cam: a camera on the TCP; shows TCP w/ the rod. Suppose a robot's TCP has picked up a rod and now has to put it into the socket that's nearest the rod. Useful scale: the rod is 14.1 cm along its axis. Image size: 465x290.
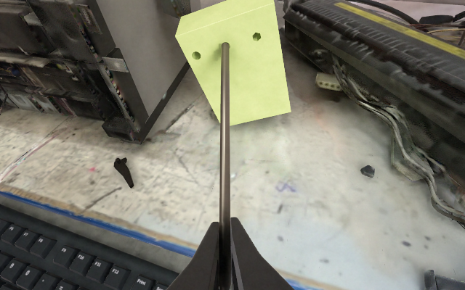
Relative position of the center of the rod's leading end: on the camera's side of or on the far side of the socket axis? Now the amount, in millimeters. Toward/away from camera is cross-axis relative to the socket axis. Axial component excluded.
1.7 mm to the camera's side

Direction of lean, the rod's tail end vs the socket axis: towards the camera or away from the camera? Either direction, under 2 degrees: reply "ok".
away

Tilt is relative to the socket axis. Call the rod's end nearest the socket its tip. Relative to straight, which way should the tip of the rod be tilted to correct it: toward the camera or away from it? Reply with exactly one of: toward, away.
away

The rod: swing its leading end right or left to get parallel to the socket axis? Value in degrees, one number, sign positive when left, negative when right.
-1

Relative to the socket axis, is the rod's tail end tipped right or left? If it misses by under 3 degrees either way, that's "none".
none
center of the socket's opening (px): (225, 46)
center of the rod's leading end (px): (225, 45)
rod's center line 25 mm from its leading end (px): (225, 76)
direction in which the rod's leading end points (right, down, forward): [-0.01, -0.94, 0.35]
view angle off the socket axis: 28 degrees
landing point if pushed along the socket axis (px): (225, 44)
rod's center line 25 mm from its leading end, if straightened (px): (224, 66)
